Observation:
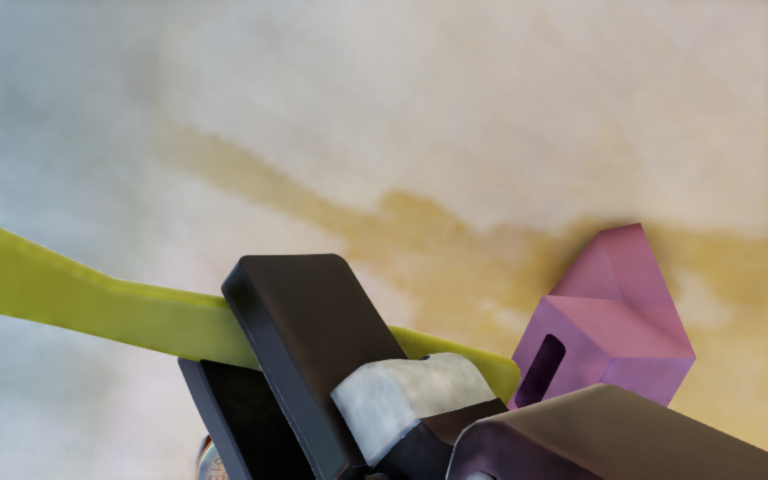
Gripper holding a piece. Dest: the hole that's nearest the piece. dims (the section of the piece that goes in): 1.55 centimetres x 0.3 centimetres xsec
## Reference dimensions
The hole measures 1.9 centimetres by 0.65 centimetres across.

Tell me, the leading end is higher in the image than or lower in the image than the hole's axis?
Lower
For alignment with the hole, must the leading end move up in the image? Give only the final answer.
Yes
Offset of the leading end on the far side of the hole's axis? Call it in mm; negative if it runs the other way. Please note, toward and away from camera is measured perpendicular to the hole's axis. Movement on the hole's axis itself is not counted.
-2.3
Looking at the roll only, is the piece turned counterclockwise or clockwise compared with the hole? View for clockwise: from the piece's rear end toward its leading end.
Counterclockwise
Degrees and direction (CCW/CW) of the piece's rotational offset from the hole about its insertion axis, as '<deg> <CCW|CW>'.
2 CCW
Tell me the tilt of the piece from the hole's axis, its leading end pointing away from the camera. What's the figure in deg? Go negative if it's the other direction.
-2
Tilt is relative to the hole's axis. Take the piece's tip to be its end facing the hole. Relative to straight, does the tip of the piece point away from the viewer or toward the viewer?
toward
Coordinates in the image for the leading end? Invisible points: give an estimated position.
[510, 393]
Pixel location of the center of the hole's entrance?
[539, 376]
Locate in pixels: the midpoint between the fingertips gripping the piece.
[259, 303]
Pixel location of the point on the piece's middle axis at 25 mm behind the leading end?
[407, 370]
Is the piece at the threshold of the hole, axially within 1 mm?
No
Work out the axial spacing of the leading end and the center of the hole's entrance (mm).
10.8
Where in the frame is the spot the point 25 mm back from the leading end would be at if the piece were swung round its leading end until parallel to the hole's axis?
[409, 396]
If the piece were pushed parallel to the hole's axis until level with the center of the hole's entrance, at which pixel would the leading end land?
[548, 392]
